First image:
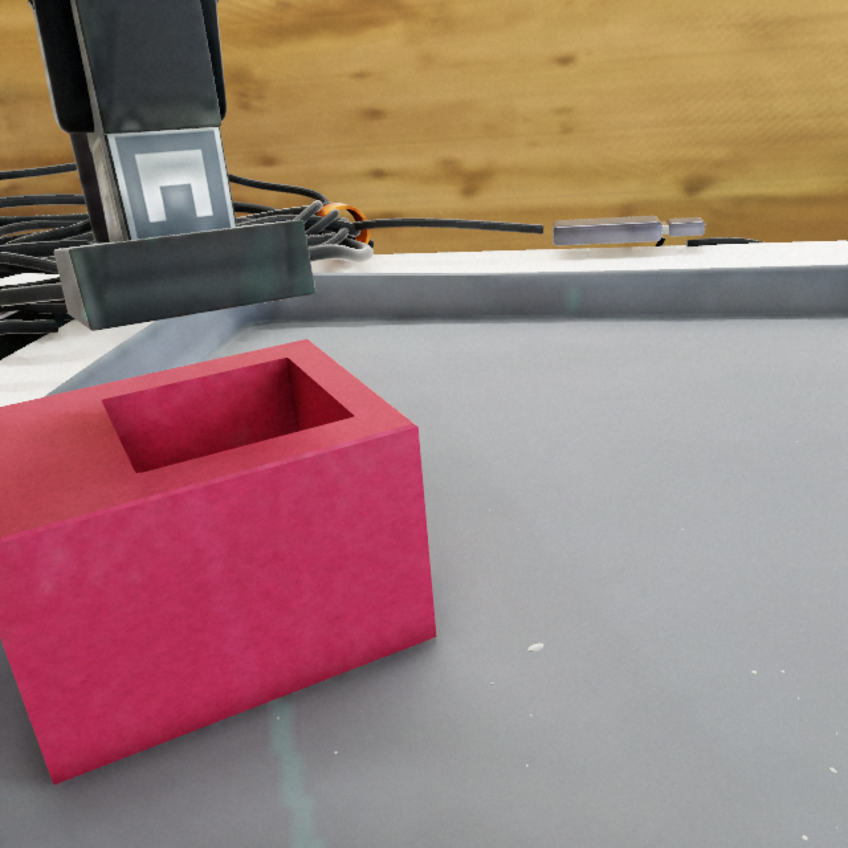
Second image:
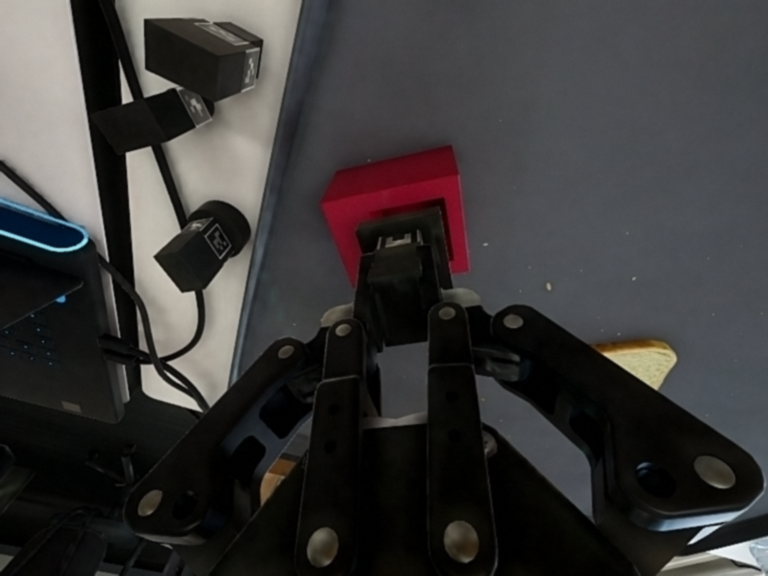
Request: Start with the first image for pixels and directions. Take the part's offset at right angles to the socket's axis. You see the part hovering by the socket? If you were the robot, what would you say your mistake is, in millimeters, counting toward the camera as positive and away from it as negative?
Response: -4.4 mm
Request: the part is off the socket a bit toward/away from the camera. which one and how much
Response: away, 4.4 mm
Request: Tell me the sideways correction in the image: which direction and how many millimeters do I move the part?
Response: Right, 3.0 mm
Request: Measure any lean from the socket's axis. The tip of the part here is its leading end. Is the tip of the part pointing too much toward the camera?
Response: Yes
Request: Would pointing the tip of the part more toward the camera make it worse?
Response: Yes
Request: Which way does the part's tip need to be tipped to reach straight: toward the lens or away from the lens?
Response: Away from the lens, by 9.9°.
